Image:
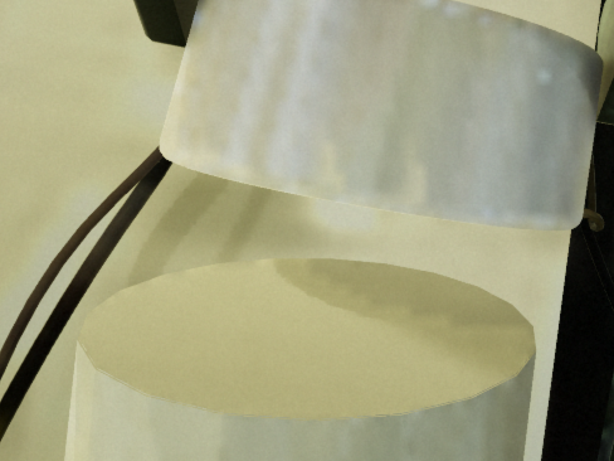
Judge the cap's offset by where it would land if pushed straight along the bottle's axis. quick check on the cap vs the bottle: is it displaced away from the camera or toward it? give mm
away from the camera, 17.3 mm
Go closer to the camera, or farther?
Closer.
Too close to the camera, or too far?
Too far.
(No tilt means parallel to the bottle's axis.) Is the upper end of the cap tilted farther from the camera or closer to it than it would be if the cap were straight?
farther
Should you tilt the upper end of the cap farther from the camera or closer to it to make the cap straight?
closer
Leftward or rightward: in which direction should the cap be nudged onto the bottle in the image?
Leftward
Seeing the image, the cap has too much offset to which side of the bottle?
The right
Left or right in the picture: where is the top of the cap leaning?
Right
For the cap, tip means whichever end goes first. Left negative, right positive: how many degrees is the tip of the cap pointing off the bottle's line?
-6°
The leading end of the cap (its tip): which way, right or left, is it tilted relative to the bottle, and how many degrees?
Left, 6°
